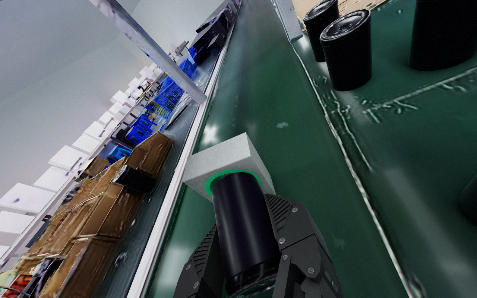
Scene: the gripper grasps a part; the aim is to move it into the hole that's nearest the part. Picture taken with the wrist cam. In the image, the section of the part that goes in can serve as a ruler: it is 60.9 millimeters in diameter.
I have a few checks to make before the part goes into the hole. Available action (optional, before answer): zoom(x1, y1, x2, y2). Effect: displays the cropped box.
zoom(120, 118, 300, 298)
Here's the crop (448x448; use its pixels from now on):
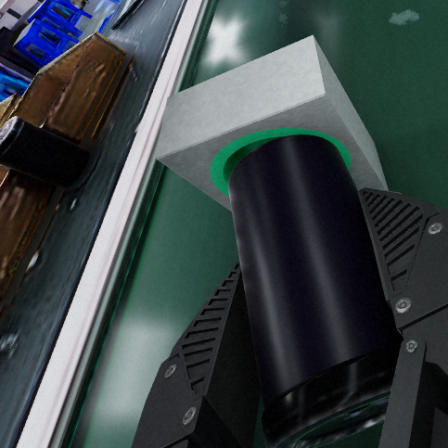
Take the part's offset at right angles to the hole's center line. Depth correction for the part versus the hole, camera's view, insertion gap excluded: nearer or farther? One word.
farther
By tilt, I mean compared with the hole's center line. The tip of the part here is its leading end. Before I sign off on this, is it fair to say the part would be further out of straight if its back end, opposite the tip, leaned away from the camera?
No
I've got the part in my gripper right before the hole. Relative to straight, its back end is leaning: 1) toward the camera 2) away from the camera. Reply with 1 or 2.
1
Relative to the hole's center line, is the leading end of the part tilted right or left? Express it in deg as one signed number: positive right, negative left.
-10
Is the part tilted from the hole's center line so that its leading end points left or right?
Left
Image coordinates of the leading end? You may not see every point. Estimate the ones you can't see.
(286, 174)
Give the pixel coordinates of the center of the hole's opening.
(281, 171)
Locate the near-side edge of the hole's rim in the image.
(278, 136)
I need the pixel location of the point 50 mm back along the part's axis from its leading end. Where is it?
(315, 269)
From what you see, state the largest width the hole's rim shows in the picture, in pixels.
117 px
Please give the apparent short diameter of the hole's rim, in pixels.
62 px
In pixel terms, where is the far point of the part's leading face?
(289, 206)
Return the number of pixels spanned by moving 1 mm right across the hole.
1.8
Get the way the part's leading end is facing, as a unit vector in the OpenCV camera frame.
[-0.27, -0.61, 0.75]
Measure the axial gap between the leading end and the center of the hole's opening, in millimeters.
7 mm
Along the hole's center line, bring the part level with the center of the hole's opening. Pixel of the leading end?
(285, 162)
